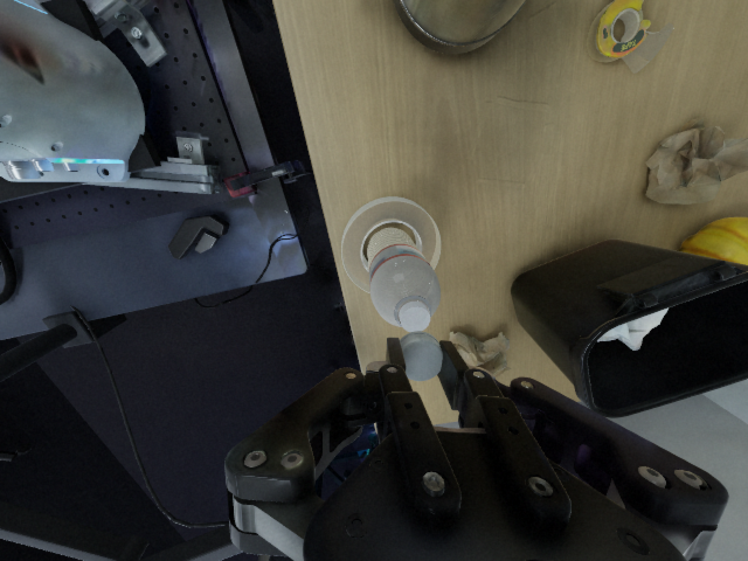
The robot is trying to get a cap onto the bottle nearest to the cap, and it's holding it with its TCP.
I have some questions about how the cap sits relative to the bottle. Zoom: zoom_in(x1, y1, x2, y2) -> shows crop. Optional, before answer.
zoom_in(340, 270, 460, 390)
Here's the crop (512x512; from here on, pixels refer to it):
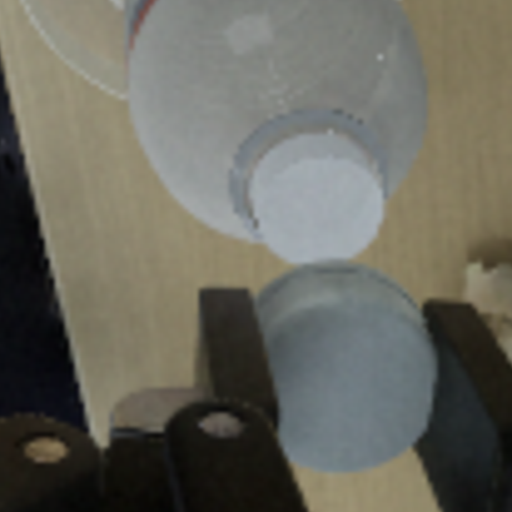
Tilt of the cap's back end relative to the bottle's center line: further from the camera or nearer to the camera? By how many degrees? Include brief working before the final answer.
If it were straight, the cap would be seen about 39° from end-on
It's seen about 29° from end-on
Its back end leans 39 - 29 = 10° nearer to the camera, so its leading end points further from the camera
Answer: Nearer, 10°
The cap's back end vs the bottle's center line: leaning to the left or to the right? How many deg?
0°
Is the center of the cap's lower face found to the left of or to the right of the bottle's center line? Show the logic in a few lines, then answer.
Leading end at (331, 348), bottle at (320, 213)
Gap along the axis ≈ 34.2 mm
Pushed straight on, it lands at (292, 224)
Its miss has a component of 29.8 px to the left
Scale that way ≈ 5.79 px/mm
Offset = 29.8 / 5.79 = 5.1 mm
Answer: Left
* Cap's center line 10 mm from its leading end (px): (342, 384)
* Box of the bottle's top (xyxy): [257, 156, 383, 267]
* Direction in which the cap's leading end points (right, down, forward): [0.01, -0.22, 0.97]
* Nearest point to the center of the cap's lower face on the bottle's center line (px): (364, 336)
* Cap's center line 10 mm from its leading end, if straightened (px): (345, 394)
